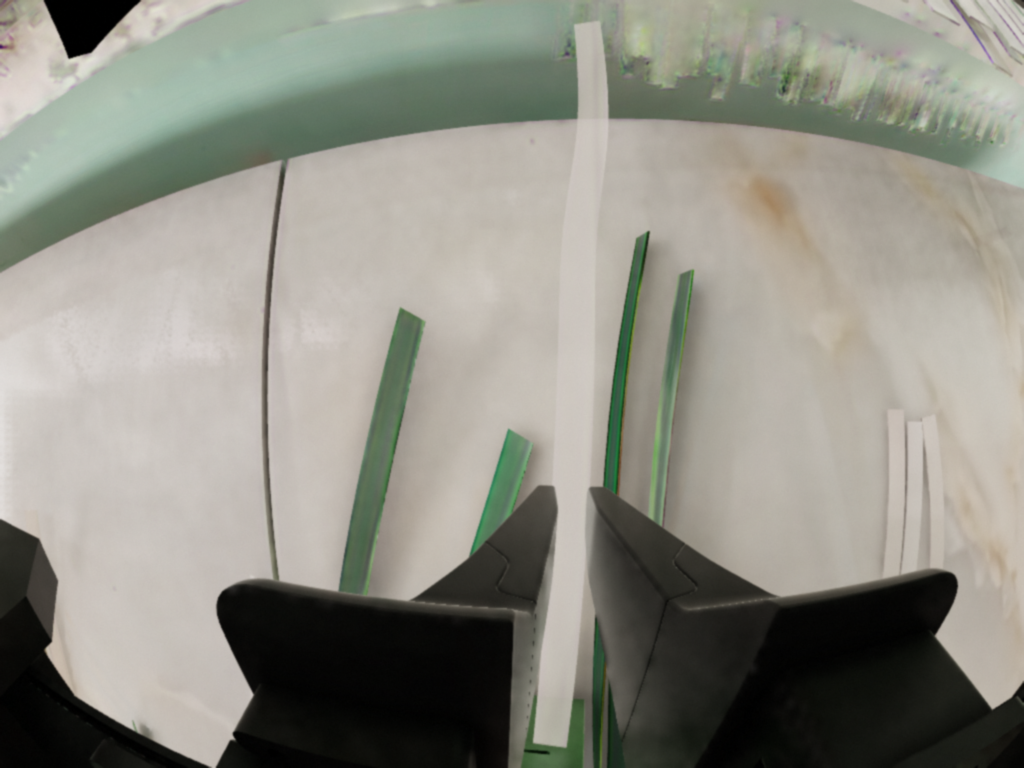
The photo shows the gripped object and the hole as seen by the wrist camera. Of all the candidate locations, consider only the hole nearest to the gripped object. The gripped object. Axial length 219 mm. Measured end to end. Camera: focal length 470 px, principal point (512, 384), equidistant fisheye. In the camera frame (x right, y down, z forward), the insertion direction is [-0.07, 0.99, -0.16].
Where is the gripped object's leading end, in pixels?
(549, 745)
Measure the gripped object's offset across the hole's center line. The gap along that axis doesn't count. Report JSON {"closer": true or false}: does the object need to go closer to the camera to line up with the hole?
{"closer": true}
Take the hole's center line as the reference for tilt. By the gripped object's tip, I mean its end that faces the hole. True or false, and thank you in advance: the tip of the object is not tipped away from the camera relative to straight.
False
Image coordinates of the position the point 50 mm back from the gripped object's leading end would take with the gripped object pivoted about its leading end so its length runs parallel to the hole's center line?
(567, 572)
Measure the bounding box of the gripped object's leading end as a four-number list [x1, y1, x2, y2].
[532, 741, 566, 748]
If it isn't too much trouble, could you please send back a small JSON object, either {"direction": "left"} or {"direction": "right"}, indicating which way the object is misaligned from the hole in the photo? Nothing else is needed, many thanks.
{"direction": "right"}
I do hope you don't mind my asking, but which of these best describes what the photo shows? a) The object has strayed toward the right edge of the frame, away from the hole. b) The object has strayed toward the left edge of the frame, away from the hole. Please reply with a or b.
a
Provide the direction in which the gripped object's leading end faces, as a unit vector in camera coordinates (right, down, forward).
[-0.08, 0.99, -0.13]
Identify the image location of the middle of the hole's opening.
(530, 751)
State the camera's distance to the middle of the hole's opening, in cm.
13.4 cm
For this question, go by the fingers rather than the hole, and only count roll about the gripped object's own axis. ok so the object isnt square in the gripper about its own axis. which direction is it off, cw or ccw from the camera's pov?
cw
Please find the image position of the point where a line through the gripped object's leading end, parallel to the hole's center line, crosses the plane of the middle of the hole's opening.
(549, 747)
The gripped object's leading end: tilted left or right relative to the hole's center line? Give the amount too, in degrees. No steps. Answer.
Left, 1 deg
